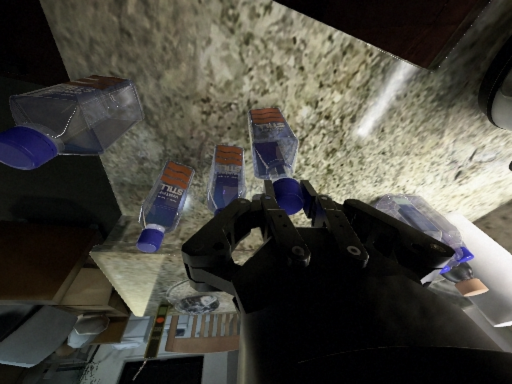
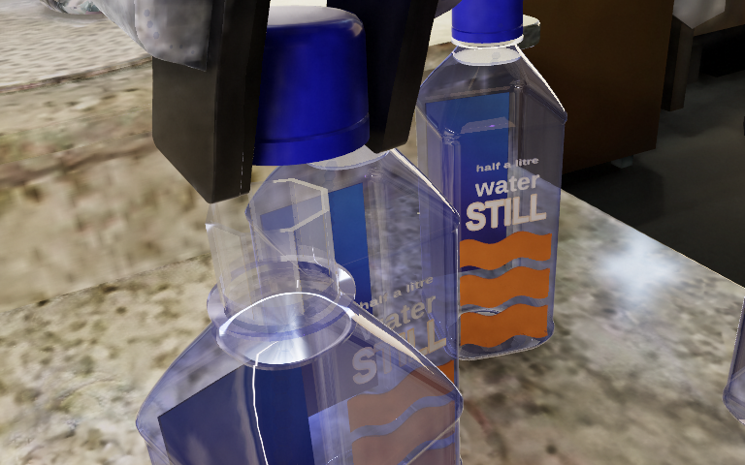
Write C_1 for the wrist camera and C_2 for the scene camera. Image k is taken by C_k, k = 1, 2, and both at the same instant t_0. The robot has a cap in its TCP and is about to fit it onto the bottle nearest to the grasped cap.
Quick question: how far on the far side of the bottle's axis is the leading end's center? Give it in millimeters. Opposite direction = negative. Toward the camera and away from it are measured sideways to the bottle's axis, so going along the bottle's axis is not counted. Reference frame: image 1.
-7
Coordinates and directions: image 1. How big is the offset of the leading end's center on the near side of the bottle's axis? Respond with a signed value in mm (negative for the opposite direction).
7
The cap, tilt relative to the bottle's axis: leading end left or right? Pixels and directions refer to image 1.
Right
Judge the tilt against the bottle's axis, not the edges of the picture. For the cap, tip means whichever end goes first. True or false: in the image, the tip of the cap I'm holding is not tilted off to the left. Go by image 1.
True
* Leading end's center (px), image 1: [284, 189]
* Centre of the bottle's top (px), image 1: [282, 184]
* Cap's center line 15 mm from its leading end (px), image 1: [286, 200]
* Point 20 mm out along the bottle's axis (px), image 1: [286, 197]
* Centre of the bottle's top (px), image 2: [268, 205]
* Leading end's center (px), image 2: [285, 138]
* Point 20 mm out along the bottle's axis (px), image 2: [254, 111]
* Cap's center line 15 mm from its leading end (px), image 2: [279, 57]
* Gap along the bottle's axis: 16 mm
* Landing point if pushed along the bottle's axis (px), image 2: [295, 211]
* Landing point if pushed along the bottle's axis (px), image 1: [281, 180]
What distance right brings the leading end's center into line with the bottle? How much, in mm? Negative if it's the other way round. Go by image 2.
-5
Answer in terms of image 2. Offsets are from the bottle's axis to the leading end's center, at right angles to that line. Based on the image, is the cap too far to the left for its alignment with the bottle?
No
